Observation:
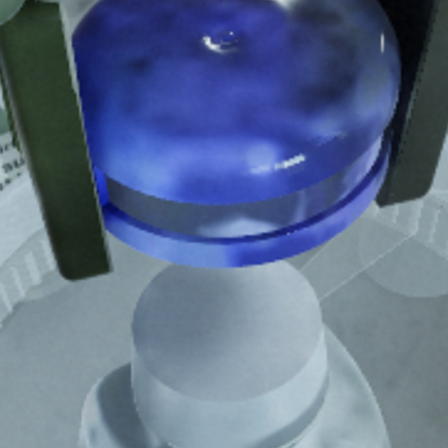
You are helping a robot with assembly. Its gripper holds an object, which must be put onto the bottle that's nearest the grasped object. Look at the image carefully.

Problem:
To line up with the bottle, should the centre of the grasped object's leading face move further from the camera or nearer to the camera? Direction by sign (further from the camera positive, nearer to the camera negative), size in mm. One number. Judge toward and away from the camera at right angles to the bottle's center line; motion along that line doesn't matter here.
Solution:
-2
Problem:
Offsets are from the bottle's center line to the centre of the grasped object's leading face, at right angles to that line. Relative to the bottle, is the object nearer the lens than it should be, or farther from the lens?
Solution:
Farther
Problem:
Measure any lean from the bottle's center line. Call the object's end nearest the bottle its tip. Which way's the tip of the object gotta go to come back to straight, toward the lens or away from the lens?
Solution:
Away
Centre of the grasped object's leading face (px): (230, 155)
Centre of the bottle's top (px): (225, 320)
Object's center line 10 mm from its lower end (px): (228, 81)
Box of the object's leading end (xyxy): [78, 56, 388, 270]
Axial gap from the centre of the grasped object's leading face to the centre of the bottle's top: 30 mm
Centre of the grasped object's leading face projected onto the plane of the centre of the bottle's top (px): (236, 309)
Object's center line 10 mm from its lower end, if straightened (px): (228, 85)
